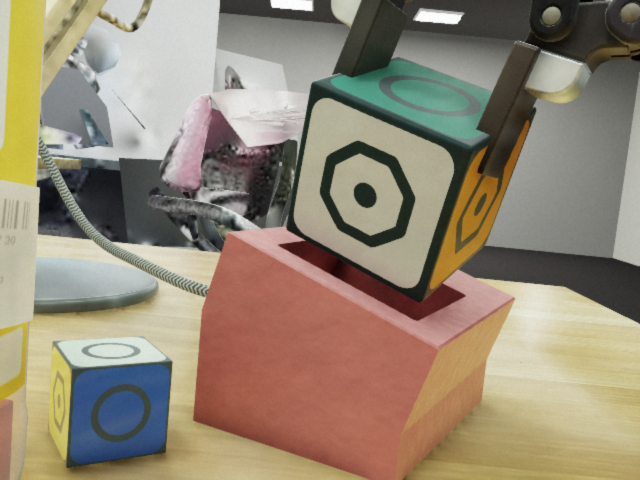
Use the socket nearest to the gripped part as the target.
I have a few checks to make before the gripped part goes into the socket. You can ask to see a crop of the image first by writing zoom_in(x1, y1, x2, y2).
zoom_in(160, 40, 490, 370)
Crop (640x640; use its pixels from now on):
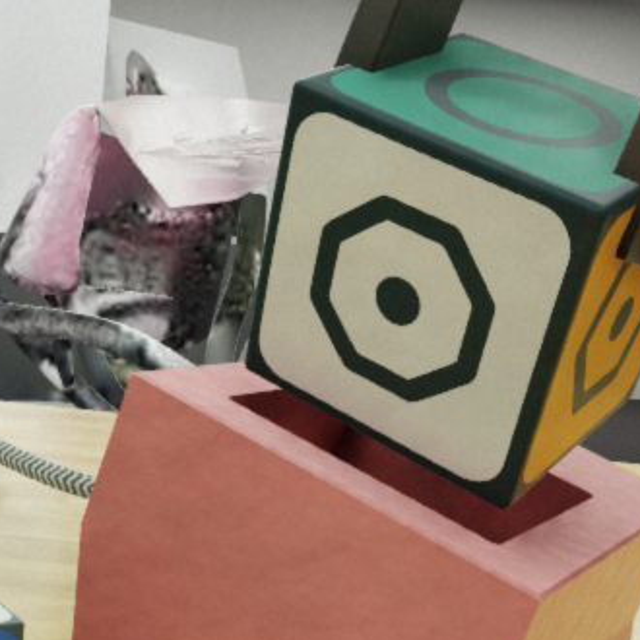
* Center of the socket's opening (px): (420, 449)
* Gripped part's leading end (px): (443, 384)
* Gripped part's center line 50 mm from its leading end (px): (516, 126)
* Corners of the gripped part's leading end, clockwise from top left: (239, 369), (398, 285), (633, 399), (503, 515)
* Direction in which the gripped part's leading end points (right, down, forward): [-0.18, 0.83, 0.52]
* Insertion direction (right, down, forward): [-0.34, 0.90, 0.26]
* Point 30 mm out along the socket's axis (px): (481, 299)
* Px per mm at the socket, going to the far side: 1.5
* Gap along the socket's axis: 12.9 mm
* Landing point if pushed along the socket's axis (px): (418, 447)
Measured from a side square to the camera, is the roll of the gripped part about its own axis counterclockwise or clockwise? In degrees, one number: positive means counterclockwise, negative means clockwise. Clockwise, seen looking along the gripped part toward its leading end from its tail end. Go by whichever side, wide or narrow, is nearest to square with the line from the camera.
-23
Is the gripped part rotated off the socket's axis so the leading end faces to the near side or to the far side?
Far side
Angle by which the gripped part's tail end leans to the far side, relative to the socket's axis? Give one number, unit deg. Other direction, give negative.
-17
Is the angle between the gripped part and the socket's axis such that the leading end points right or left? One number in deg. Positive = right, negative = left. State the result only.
6
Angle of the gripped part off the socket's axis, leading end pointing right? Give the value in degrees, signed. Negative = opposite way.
6
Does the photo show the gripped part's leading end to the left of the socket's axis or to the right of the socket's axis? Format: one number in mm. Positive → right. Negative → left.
-0.5
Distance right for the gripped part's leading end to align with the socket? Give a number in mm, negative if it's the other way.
0.5
